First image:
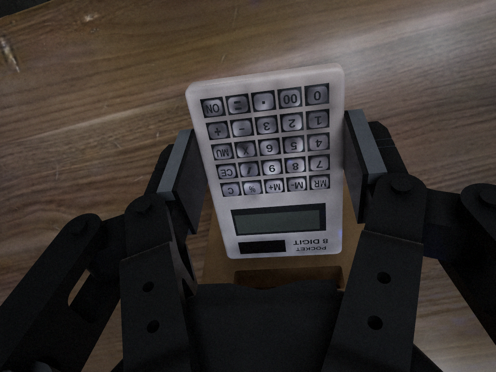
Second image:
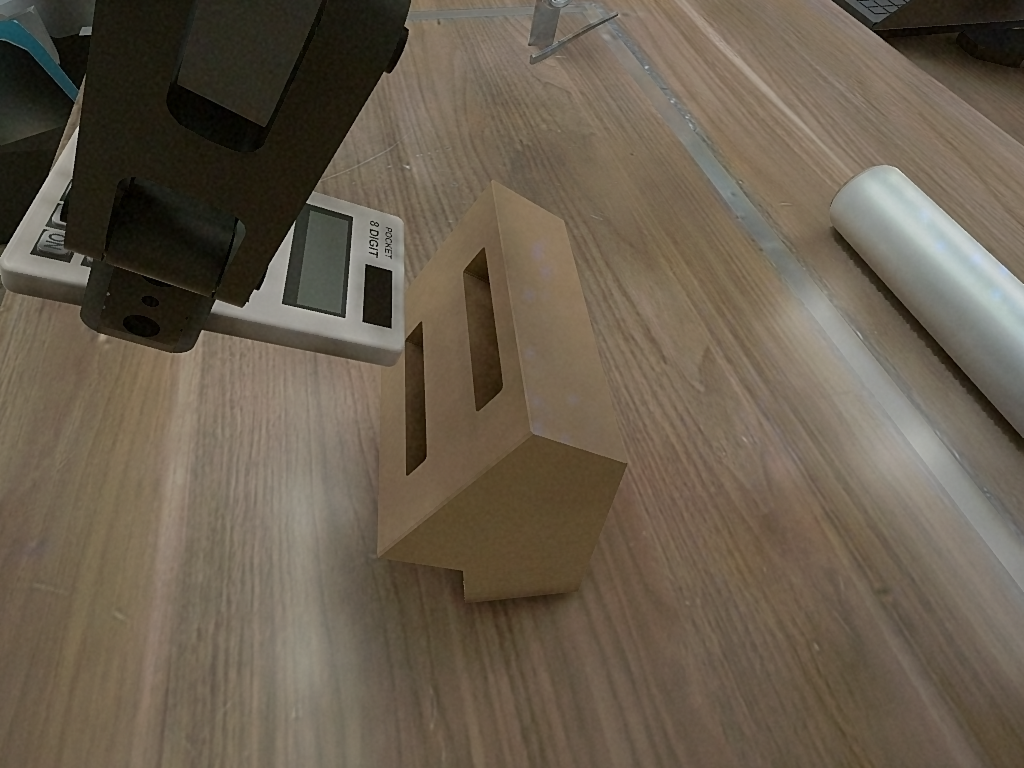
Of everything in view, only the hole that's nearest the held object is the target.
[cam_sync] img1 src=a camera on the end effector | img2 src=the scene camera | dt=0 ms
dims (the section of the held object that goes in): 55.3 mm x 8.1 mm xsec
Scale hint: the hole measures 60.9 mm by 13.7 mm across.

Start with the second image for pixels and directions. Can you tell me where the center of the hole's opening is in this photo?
x=480, y=323
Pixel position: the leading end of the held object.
x=401, y=288
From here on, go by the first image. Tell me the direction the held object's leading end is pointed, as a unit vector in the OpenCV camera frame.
[0.15, 0.82, 0.55]
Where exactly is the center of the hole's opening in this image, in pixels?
x=287, y=279
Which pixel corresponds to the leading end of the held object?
x=283, y=251
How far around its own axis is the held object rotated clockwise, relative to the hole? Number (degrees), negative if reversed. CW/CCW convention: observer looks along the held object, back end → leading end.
0
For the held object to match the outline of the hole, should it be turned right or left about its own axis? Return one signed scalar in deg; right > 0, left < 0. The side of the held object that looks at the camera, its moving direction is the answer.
0
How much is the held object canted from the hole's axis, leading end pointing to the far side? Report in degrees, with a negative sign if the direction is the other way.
-11
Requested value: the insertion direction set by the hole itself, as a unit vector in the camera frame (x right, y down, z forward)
[0.17, 0.70, 0.69]
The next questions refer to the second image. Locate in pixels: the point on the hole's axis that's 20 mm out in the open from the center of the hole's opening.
x=425, y=299
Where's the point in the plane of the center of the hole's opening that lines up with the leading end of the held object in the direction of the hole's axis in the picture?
x=481, y=321
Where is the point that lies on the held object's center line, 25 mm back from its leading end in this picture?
x=312, y=264
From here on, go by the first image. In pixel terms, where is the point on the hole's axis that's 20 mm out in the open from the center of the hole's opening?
x=284, y=259
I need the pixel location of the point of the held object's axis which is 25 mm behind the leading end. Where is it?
x=278, y=212
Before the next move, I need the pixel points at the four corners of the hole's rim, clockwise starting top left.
x=234, y=270, x=341, y=265, x=345, y=288, x=232, y=292
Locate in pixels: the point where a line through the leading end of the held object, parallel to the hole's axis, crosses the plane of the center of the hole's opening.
x=287, y=279
